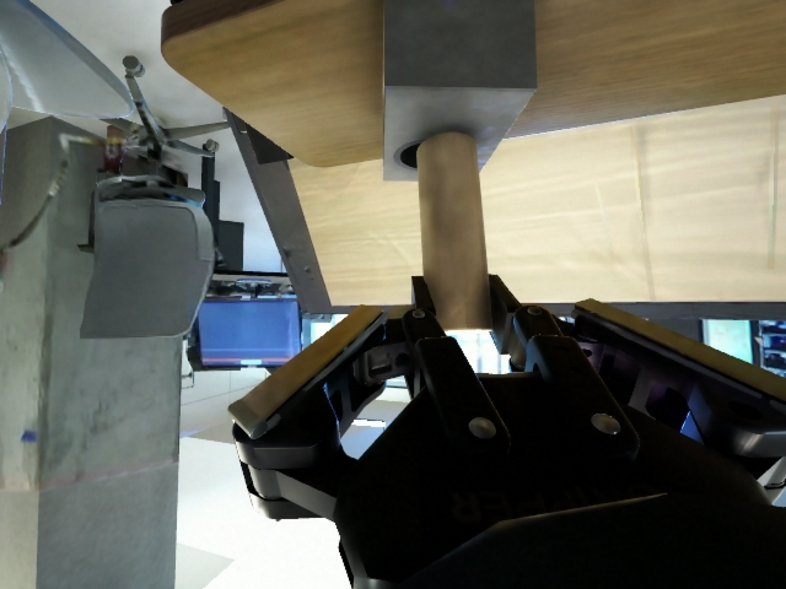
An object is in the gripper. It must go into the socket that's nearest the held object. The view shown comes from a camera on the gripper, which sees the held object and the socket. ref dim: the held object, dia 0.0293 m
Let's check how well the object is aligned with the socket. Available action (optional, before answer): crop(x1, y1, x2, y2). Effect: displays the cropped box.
crop(300, 100, 640, 440)
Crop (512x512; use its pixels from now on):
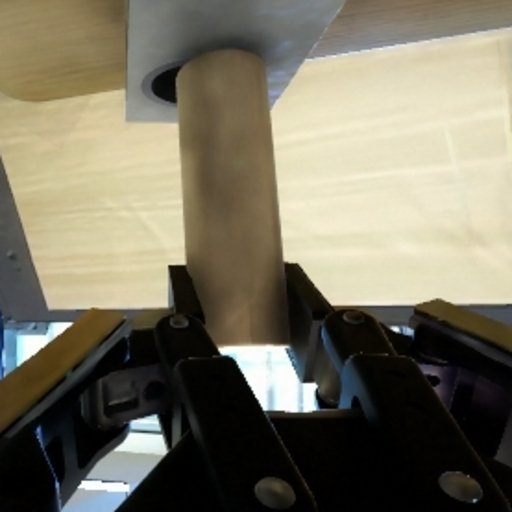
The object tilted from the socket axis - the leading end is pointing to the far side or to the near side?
Far side
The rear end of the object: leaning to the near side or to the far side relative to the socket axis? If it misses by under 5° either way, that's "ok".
Near side
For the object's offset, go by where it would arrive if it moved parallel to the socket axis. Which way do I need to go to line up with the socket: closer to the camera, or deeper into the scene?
Deeper into the scene.
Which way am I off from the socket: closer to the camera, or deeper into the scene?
Closer to the camera.
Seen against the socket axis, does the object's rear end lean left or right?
Right
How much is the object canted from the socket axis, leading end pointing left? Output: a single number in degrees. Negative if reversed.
3
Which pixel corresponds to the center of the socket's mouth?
[194, 85]
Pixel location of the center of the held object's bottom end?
[220, 76]
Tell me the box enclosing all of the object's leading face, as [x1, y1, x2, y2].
[176, 47, 266, 100]
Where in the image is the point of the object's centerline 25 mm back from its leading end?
[225, 146]
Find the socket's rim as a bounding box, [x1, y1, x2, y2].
[151, 64, 238, 104]
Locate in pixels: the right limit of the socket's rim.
[238, 82]
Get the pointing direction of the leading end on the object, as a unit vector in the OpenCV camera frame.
[-0.04, -0.98, 0.18]
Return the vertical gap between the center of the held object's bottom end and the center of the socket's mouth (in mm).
3.1
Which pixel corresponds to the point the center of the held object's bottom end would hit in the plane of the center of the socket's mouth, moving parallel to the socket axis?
[220, 67]
